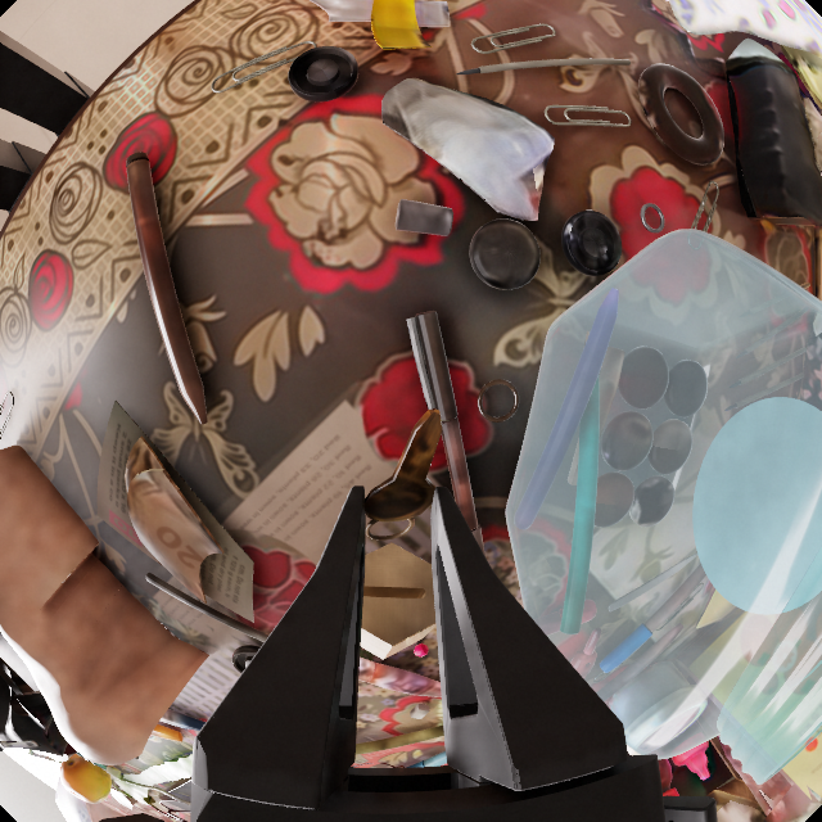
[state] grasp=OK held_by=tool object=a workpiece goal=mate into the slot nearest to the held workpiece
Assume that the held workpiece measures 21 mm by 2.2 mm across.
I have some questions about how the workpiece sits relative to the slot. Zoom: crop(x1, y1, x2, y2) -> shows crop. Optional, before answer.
crop(260, 360, 510, 610)
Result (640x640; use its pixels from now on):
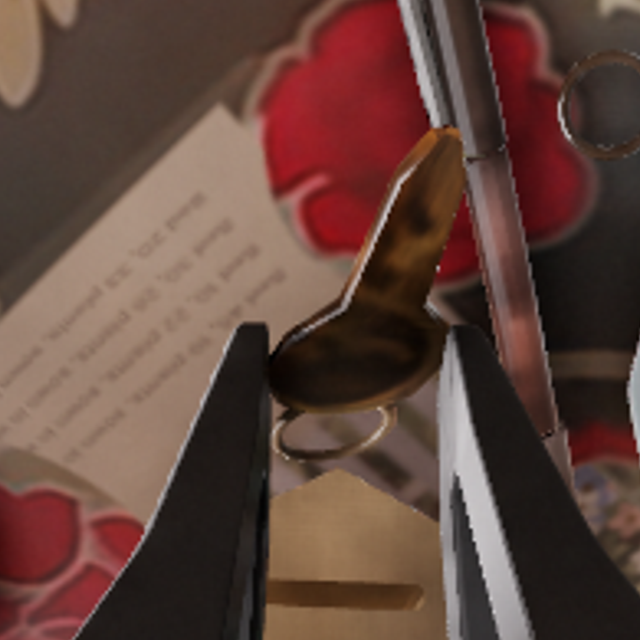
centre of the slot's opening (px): (339, 594)
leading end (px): (320, 458)
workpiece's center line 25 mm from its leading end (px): (366, 343)
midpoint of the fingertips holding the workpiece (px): (357, 355)
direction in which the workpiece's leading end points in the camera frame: [-0.24, 0.74, 0.63]
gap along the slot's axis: 12.3 mm
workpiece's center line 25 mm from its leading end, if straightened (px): (341, 361)
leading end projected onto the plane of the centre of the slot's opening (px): (313, 494)
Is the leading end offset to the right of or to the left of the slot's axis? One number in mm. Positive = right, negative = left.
-6.8
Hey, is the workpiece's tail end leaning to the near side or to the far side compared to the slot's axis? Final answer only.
far side
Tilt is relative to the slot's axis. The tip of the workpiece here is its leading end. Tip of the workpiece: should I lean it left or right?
Right.
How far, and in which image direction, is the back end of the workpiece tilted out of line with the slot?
5° to the right
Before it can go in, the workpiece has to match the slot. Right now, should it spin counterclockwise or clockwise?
clockwise
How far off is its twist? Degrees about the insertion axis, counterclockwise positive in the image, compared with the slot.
+12
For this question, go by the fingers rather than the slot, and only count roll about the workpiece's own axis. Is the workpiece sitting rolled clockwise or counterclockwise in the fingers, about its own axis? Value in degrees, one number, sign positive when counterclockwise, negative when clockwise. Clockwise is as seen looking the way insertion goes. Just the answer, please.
13
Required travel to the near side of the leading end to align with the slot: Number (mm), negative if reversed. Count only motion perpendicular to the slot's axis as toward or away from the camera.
13.0
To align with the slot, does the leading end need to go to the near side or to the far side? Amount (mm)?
13.0 mm to the near side
